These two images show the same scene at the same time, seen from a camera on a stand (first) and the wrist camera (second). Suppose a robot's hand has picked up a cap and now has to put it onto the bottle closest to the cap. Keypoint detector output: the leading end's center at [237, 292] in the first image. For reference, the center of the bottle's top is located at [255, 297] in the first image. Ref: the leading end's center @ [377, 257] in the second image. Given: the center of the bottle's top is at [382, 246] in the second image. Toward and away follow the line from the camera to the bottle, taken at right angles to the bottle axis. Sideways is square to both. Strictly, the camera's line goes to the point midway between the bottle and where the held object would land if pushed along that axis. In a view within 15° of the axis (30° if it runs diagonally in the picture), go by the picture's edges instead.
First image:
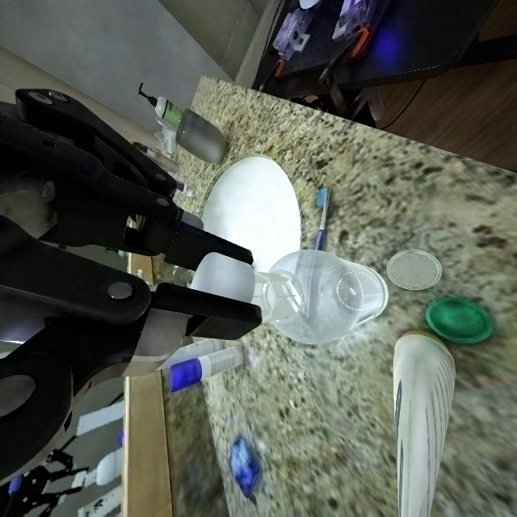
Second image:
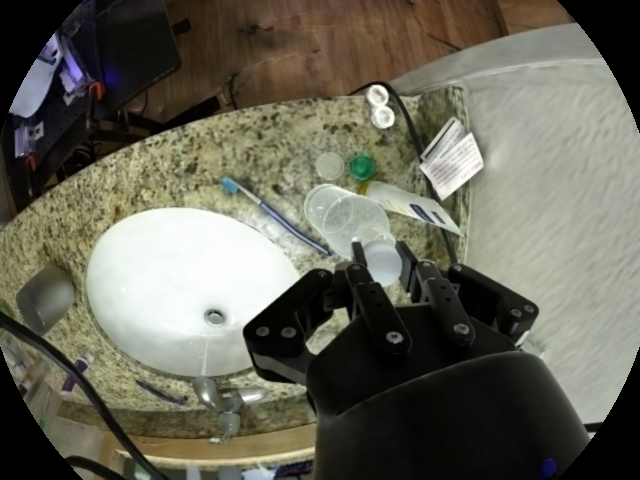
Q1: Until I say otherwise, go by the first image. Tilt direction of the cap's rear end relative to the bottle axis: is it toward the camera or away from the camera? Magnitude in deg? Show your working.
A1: Leading end at [237, 292]
10 mm back along its center line: [218, 286]
If it were straight, that would be at [219, 292]
The difference has a component of 1.9 px away from the camera
At about 1.22 px/mm, that's 1.9 / 1.22 = 1.6 mm
Its rear end leans asin(1.6 / 10) = 9° that way, so its leading end points toward the camera
=> away, 9°

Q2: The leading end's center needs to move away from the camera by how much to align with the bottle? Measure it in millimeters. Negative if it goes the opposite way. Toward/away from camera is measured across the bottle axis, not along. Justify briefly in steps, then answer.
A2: The first image: leading end at [237, 292], bottle at [255, 297]
The second image: leading end at [377, 257], bottle at [382, 246]
Let g be the gap along the axis, d the offset away from the first image's camera, and s the offset downward in the first image
s ≈ -2.7 mm
In the first image it looks 8.6 mm out along the axis: 0.72 g + 0.7 d + 0.02 s = 8.6
In the second image it looks 8.4 mm across the axis (down is positive): 0.98 d - 0.18 s = 8.4
Solving: g = 4.2 mm, d = 8.1 mm
=> -8.1

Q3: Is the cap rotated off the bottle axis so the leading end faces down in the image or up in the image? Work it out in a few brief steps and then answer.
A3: Leading end at [237, 292]
10 mm back along its center line: [218, 286]
If it were straight, that would be at [219, 292]
The difference has a component of 5.4 px up in the image
At about 2.28 px/mm, that's 5.4 / 2.28 = 2.4 mm
Its rear end leans asin(2.4 / 10) = 14° that way, so its leading end points down in the image
=> down

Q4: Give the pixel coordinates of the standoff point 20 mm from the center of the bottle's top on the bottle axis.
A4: [218, 299]

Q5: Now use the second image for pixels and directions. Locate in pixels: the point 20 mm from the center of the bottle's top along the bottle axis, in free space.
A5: [396, 257]

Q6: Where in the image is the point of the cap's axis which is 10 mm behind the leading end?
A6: [380, 264]

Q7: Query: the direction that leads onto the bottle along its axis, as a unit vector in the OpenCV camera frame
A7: [-0.25, -0.33, 0.91]

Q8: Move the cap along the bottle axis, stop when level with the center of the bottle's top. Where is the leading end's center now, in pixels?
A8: [375, 255]

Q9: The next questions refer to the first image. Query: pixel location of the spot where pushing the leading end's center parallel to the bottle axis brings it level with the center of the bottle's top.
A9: [244, 291]

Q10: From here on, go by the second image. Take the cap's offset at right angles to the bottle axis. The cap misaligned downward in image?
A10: Yes

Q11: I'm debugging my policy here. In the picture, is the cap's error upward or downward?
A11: Downward
